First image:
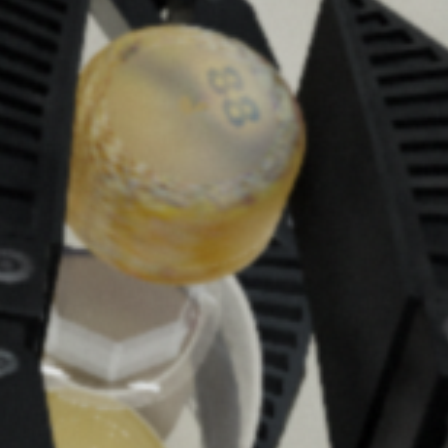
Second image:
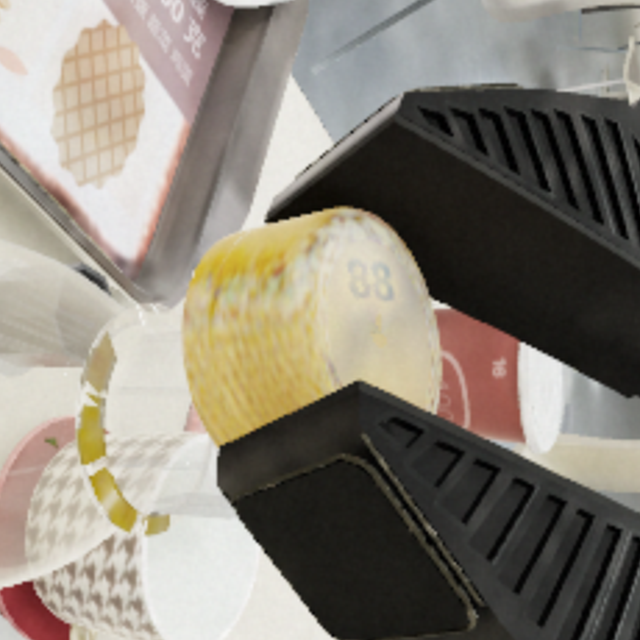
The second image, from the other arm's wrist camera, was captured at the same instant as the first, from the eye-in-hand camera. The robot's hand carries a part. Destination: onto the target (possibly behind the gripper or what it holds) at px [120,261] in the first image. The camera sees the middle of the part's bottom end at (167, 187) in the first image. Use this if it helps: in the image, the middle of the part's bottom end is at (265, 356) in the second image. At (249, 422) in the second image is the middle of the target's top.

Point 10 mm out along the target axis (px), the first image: (126, 232)
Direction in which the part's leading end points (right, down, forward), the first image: [-0.19, 0.63, 0.75]
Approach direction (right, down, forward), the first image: [-0.11, 0.48, 0.87]
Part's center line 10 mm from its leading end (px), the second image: (333, 344)
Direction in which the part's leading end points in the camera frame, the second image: [-0.75, 0.12, 0.65]
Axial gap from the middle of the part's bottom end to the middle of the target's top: 5.5 mm
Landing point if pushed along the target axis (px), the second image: (226, 356)
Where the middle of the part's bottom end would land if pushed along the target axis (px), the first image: (163, 203)

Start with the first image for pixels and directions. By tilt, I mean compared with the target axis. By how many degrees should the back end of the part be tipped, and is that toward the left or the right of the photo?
3°, toward the left.

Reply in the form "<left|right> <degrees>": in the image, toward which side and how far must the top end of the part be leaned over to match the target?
left 3

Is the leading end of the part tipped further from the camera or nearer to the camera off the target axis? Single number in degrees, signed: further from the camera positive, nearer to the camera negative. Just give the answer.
-12

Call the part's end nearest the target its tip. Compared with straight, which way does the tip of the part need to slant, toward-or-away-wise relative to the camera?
Away from the camera

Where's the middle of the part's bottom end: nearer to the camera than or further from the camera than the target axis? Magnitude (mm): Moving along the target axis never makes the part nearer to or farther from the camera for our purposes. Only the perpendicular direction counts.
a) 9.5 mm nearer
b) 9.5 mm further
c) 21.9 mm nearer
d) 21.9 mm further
b

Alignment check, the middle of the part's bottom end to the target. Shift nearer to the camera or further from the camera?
Nearer

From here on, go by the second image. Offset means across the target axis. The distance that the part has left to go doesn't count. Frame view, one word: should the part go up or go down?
down

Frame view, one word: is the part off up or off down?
up

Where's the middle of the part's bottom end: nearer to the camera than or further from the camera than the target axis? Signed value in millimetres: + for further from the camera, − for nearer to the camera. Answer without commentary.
-6.1

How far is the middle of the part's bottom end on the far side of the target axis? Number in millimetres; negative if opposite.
-6.1
